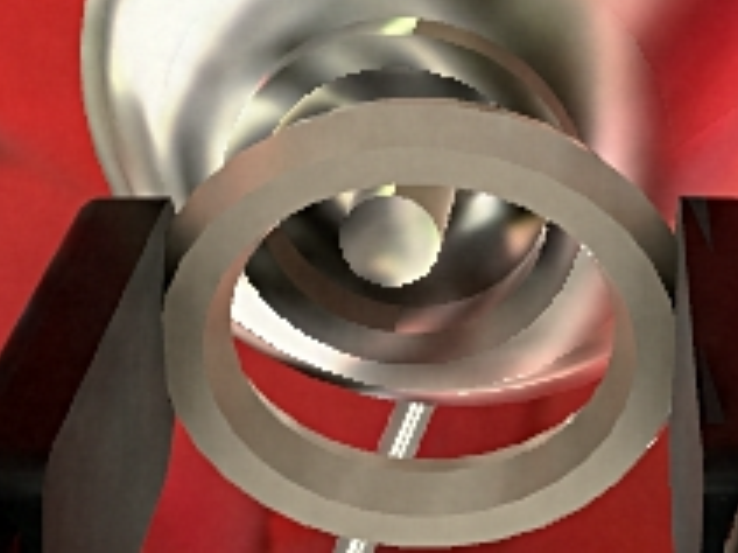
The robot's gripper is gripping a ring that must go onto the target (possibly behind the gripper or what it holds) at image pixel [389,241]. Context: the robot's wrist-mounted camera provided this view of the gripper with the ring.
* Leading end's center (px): (426, 302)
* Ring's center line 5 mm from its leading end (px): (420, 351)
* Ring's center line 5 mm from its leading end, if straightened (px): (415, 341)
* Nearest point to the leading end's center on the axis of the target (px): (375, 287)
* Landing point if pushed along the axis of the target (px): (439, 256)
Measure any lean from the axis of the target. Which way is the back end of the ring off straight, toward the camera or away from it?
Away from the camera, by 9°.
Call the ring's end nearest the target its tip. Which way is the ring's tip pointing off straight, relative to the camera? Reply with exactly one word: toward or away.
toward
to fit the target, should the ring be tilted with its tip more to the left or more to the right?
right
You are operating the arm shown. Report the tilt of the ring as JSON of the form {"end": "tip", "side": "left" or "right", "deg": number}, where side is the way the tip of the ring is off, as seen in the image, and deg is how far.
{"end": "tip", "side": "left", "deg": 6}
